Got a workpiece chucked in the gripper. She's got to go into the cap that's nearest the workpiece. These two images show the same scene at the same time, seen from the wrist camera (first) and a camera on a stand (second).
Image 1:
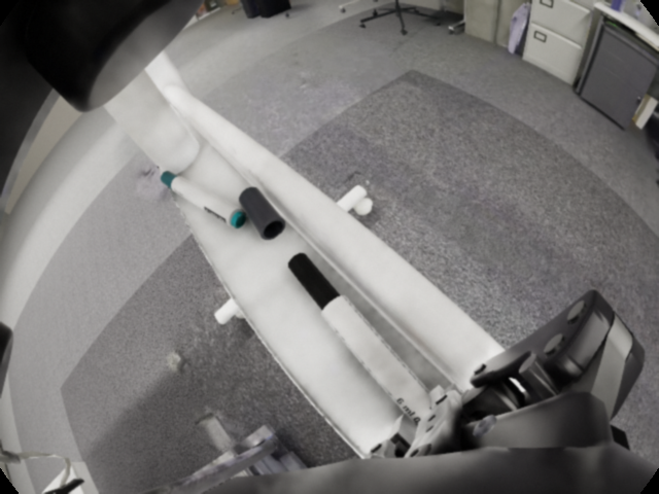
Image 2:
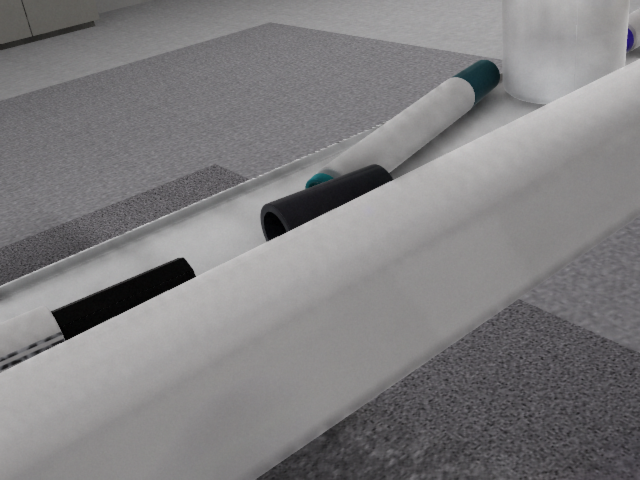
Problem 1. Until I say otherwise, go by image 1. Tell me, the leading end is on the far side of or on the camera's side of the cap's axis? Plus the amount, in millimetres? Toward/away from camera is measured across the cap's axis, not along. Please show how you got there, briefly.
Image 1: leading end at [296, 260], cap at [273, 229]
Image 2: leading end at [189, 278], cap at [278, 234]
Let g be the gap along the axis, d the offset away from image 1's camera, and s the offset to the right in image 1
s ≈ 0.1 mm
In image 1 it looks 25.0 mm out along the axis: 0.79 g + 0.61 d = 25.0
In image 2 it looks 1.5 mm across the axis (down is positive): 0.85 d + 0.52 s = 1.5
Solving: g = 30.3 mm, d = 1.7 mm
So: 1.7 mm to the far side
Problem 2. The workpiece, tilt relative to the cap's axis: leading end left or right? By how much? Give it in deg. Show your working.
Leading end at [296, 260]
50 mm back along its center line: [345, 320]
If it were straight, that would be at [344, 321]
The difference has a component of 2.3 px right
At about 1.77 px/mm, that's 2.3 / 1.77 = 1.3 mm
Its rear end leans asin(1.3 / 50) = 1° that way, so its leading end points left
So: 1° left
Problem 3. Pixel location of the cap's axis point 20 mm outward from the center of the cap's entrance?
[287, 248]
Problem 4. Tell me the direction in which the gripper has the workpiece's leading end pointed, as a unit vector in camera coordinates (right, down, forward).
[-0.60, -0.65, 0.46]
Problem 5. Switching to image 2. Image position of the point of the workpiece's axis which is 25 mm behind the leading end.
[106, 314]
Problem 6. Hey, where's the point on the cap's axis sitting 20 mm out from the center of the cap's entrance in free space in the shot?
[219, 259]
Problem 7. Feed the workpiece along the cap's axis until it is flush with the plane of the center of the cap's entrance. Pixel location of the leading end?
[279, 239]
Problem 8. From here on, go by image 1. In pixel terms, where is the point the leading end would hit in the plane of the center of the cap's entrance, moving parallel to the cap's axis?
[274, 230]
